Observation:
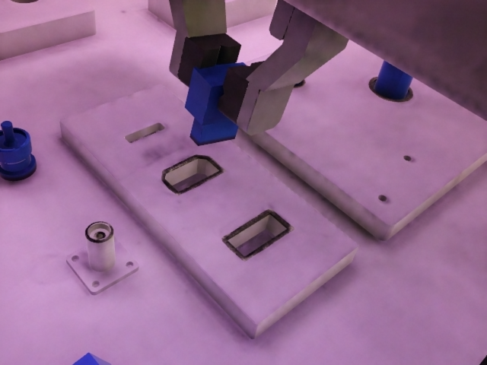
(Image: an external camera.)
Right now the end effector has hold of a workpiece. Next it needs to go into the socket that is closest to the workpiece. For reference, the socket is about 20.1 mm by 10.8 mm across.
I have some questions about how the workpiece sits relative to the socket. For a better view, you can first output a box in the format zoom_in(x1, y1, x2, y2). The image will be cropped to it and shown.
zoom_in(120, 70, 260, 210)
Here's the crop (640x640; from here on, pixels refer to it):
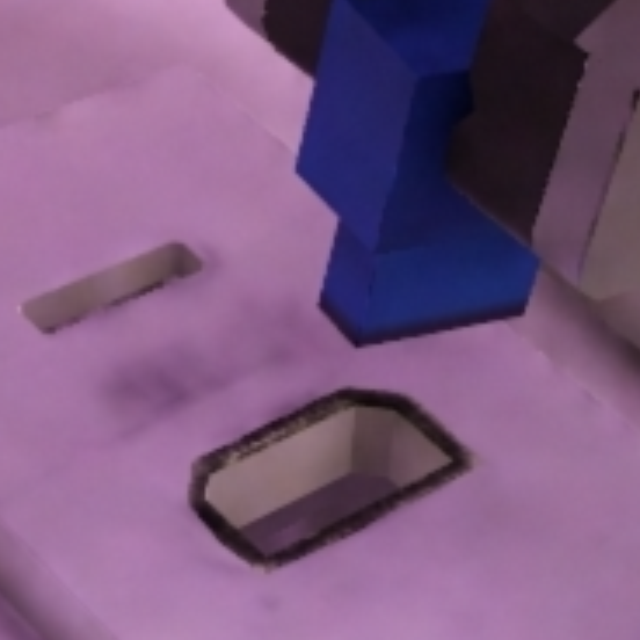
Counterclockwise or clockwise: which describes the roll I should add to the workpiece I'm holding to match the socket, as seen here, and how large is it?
Counterclockwise, 7°.
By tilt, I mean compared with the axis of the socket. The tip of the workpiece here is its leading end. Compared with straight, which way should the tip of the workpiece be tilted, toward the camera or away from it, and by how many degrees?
Away from the camera, 5°
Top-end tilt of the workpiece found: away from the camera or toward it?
The top end is tilted 5° away from the camera.
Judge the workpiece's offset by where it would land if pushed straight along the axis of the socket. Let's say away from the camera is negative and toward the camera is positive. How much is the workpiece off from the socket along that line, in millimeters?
-6 mm
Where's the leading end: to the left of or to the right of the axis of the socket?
Right
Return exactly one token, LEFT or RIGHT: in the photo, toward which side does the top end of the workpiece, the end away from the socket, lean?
RIGHT
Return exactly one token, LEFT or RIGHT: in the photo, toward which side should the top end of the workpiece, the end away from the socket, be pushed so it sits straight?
LEFT
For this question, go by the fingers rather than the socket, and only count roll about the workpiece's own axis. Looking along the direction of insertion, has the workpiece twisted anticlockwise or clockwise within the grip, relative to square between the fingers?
clockwise
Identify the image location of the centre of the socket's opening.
(324, 469)
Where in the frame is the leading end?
(415, 304)
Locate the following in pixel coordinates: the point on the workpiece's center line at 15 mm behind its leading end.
(458, 145)
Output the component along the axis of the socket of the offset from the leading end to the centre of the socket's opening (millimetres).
13 mm
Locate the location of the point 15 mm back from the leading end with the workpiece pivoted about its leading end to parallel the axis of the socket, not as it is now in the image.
(432, 150)
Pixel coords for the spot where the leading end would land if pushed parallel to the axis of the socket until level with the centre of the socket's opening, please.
(402, 426)
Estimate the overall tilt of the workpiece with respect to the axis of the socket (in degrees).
9 deg
